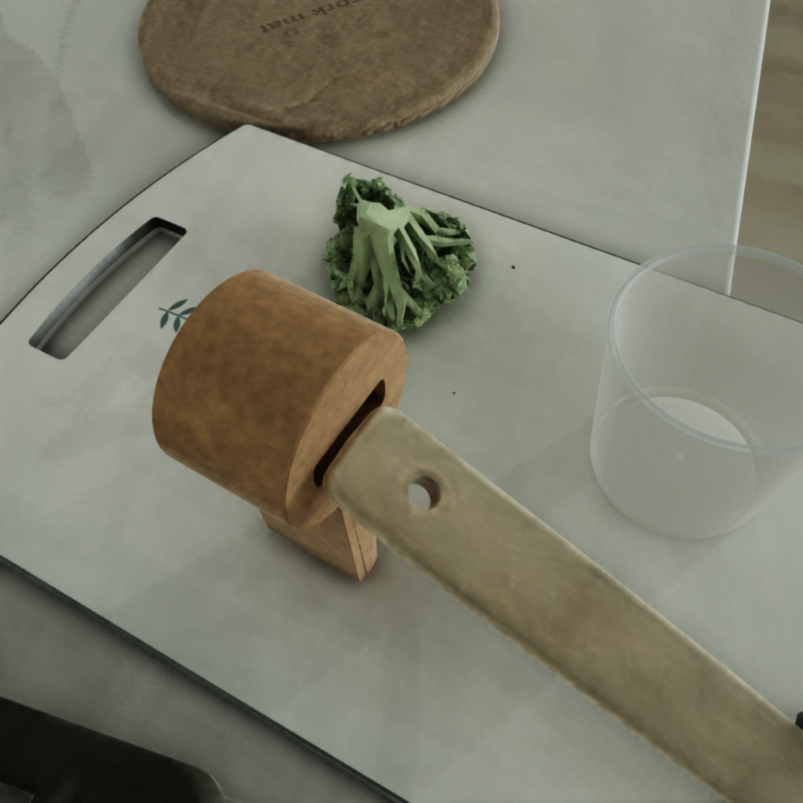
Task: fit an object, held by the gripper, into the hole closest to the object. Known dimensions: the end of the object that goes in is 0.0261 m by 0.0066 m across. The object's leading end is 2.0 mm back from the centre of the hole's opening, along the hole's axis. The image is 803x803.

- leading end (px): x=347, y=439
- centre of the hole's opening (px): x=350, y=432
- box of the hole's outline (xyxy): [311, 374, 386, 491]
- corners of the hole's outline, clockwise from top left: x=384, y=374, x=386, y=398, x=316, y=491, x=311, y=470
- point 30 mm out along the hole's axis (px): x=467, y=493
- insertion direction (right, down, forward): [-0.85, -0.42, 0.30]
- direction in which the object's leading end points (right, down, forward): [-0.78, -0.62, -0.06]
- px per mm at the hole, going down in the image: 4.4
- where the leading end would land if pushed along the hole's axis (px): x=339, y=435
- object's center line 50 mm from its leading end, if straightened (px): x=555, y=550
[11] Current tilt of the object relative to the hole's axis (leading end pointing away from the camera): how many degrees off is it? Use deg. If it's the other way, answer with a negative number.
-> -22
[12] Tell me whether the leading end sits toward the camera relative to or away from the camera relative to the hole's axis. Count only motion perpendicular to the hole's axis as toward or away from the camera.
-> toward
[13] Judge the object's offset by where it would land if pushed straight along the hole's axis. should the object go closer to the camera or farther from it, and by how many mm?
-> farther from the camera, 5.6 mm
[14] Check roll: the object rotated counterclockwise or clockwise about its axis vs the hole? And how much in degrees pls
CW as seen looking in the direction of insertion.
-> clockwise, 1°
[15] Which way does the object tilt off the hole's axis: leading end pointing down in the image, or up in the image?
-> up
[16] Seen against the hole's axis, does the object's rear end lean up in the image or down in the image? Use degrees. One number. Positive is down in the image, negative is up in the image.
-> 10
